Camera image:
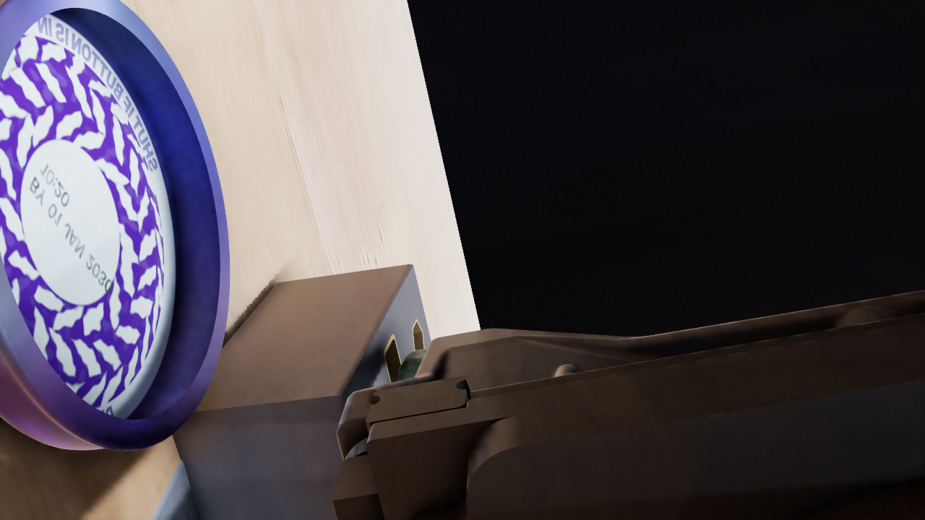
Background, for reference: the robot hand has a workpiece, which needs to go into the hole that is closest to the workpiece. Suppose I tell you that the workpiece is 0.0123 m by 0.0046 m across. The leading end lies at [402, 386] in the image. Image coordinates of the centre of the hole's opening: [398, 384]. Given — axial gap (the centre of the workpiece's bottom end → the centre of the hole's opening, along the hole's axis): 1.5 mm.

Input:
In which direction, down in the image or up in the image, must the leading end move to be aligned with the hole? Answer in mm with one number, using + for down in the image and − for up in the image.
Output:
-0.6
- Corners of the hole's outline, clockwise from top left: [394, 337], [412, 410], [403, 431], [384, 355]
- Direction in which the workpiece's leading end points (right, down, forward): [-0.97, 0.15, 0.21]
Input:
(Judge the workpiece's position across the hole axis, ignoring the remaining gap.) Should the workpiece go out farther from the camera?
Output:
Yes
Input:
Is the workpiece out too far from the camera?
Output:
No
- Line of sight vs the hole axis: 73 degrees
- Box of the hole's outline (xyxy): [384, 337, 412, 431]
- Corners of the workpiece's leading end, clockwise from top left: [399, 355], [411, 406], [406, 417], [393, 366]
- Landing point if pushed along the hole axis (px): [394, 387]
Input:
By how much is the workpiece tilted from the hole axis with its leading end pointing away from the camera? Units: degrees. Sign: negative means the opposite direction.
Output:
0
